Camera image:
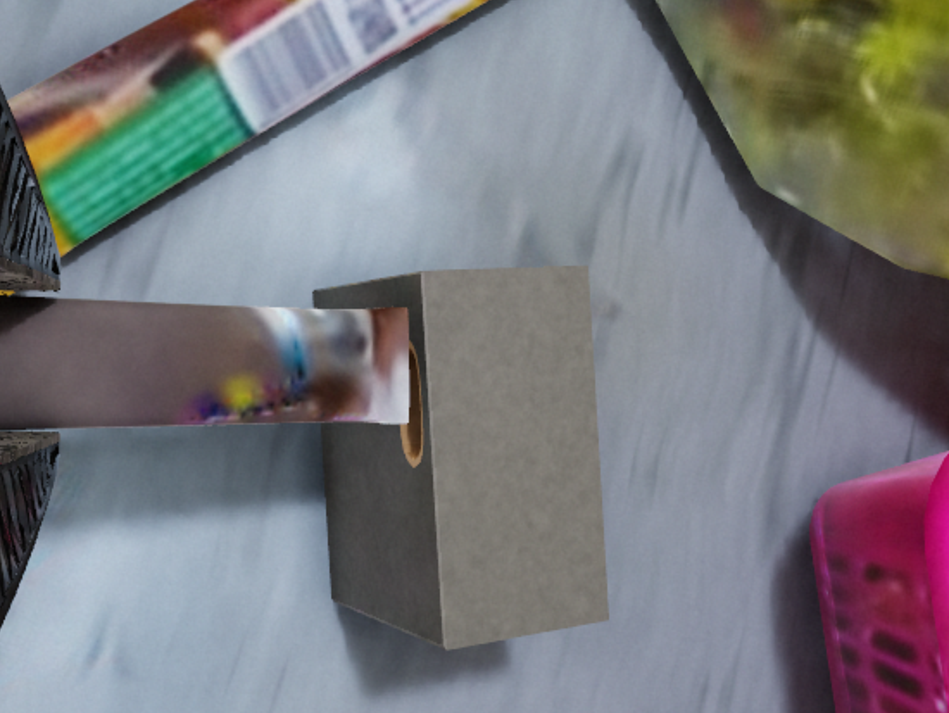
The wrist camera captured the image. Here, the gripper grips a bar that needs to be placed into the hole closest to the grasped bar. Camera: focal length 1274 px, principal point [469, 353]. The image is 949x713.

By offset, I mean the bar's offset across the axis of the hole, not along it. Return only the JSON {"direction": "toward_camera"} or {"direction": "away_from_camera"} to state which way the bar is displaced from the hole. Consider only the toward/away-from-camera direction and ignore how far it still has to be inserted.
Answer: {"direction": "toward_camera"}

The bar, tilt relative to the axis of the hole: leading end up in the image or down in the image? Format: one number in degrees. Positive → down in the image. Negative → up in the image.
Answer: 3

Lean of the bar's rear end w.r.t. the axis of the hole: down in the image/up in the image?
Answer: Up

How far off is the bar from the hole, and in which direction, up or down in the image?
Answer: 7 mm up

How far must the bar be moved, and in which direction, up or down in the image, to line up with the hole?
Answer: 7 mm down

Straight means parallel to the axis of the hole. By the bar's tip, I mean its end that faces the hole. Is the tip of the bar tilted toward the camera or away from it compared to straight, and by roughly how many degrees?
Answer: Away from the camera, 12°
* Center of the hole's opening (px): [409, 402]
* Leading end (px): [408, 365]
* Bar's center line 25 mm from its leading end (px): [296, 364]
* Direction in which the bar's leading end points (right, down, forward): [0.77, 0.01, 0.64]
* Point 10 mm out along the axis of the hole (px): [362, 406]
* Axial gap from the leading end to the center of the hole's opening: 3 mm
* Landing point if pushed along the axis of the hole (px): [421, 364]
